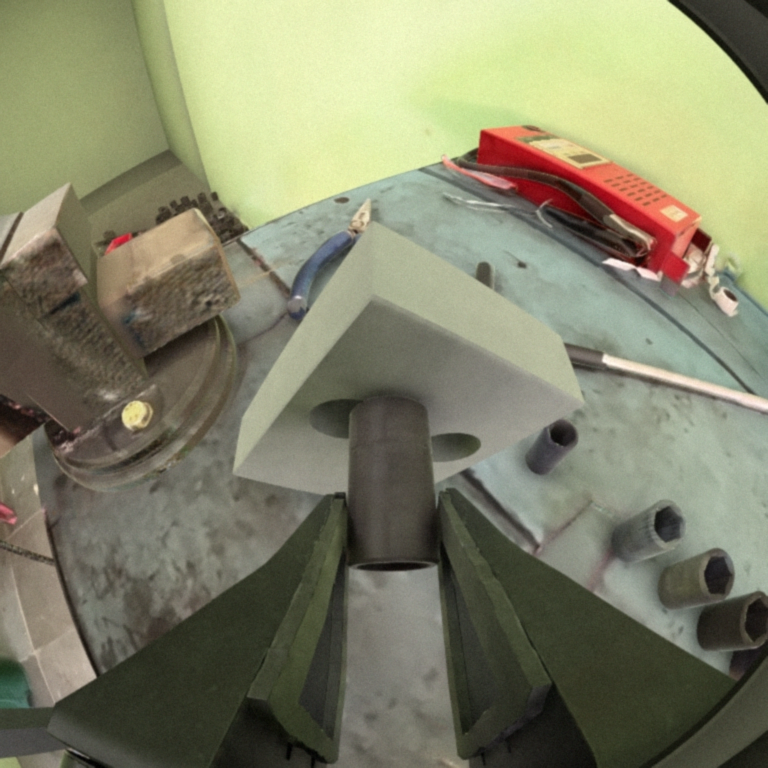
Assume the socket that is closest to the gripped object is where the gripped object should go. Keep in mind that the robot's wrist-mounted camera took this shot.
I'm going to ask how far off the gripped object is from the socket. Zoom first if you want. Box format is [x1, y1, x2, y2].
[270, 320, 550, 600]
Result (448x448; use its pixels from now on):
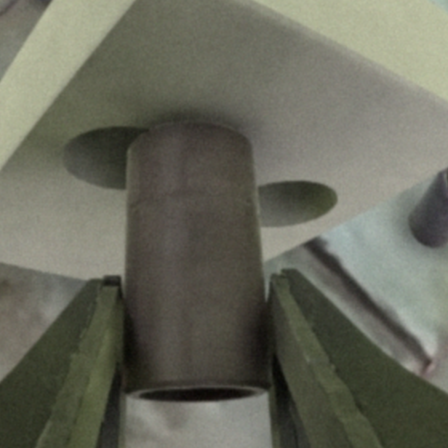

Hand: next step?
Shift the gripped object 11.8 mm left and 5.9 mm farther from the camera. Then slide it straight in.

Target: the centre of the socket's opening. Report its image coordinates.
(125, 161)

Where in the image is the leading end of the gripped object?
(190, 151)

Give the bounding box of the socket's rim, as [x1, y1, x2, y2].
[60, 126, 190, 190]

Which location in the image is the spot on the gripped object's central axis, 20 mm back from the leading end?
(193, 257)

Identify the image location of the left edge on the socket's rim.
(61, 160)

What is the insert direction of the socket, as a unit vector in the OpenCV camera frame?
[-0.02, -0.82, 0.57]

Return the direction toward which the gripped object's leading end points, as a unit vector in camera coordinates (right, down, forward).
[-0.02, -0.82, 0.58]

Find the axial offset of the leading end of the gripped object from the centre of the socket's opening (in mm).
1.2

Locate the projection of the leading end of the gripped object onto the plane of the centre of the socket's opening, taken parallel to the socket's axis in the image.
(190, 145)

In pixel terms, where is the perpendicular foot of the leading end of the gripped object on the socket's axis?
(125, 167)

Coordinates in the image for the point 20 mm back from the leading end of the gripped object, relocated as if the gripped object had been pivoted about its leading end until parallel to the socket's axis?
(193, 258)
